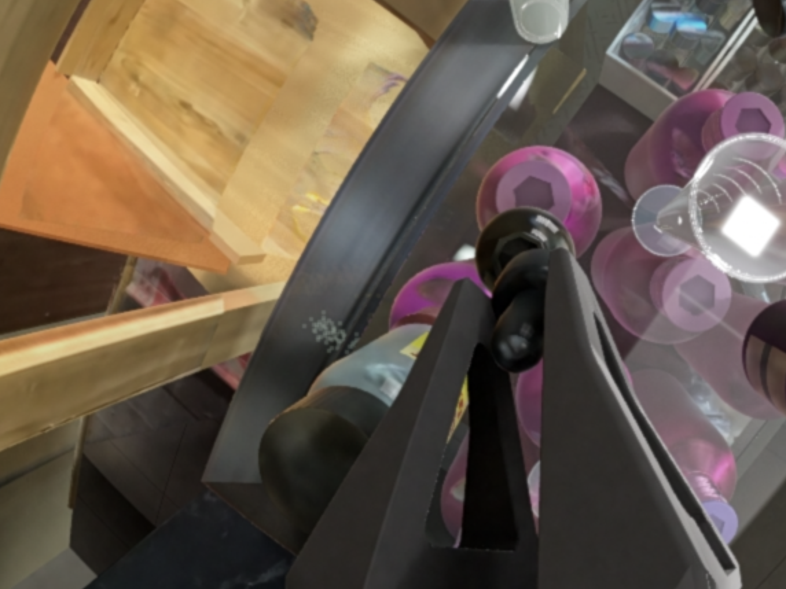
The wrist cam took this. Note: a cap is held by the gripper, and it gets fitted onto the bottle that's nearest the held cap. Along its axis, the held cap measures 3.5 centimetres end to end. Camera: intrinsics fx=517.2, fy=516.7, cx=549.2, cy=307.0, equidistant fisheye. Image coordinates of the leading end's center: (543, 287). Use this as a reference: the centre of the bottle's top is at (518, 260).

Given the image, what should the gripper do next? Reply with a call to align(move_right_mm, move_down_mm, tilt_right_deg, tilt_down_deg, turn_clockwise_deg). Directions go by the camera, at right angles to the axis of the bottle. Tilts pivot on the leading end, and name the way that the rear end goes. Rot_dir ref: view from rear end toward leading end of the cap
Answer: align(-8.1, -6.0, 9, -19, 0)
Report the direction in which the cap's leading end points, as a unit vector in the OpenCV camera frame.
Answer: [0.17, -0.44, 0.88]
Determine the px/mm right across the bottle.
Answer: 3.3
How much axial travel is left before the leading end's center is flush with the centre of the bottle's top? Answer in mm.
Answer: Hard to tell from nearly end-on: probably 12 to 29 mm. A look from the side would settle it.
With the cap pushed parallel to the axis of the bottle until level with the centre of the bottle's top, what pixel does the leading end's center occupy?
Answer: (545, 280)
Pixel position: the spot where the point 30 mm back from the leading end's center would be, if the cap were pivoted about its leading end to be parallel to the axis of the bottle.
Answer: (539, 301)
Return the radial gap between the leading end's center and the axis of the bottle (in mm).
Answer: 10 mm
